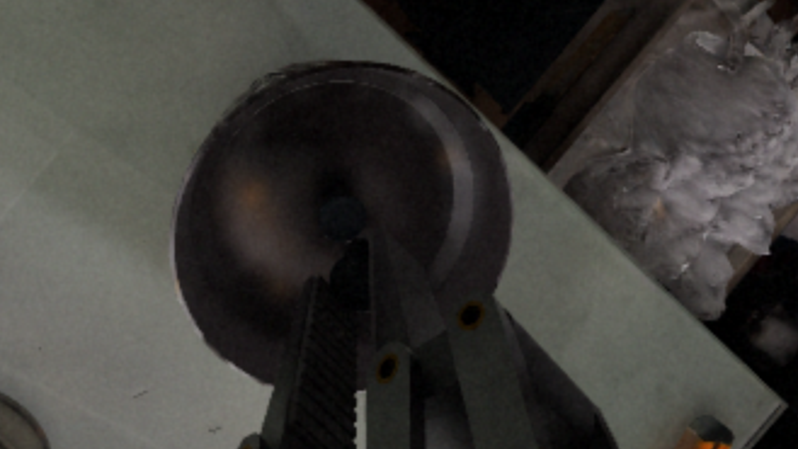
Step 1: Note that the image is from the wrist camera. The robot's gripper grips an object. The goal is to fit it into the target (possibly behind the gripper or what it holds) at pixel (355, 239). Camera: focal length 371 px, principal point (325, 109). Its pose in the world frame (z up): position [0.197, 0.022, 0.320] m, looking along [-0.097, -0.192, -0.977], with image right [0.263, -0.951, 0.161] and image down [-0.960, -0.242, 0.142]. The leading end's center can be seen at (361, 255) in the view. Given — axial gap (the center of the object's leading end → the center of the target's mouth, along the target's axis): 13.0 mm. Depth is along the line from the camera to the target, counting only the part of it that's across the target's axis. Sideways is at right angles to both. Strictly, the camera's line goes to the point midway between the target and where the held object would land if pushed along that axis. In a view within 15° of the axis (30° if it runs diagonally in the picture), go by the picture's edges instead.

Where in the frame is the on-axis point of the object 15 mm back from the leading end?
(362, 281)

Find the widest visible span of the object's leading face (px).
40 px

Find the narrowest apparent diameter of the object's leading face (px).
35 px

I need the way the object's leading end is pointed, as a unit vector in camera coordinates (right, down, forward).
[0.07, -0.25, 0.97]

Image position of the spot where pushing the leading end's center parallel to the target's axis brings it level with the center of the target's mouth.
(354, 240)

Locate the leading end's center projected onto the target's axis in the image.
(363, 255)

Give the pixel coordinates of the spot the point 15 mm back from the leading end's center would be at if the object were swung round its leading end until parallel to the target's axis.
(372, 277)

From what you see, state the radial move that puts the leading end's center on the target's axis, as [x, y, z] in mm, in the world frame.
[0.3, -0.7, 0.0]

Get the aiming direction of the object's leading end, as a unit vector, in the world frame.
[0.16, -0.20, -0.97]

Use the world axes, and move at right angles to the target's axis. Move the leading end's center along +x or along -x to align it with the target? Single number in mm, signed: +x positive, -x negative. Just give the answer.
0.3

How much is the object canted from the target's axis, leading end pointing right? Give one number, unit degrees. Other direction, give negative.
14.8

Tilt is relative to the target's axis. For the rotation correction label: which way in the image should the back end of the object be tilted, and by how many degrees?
Right, 14.8°
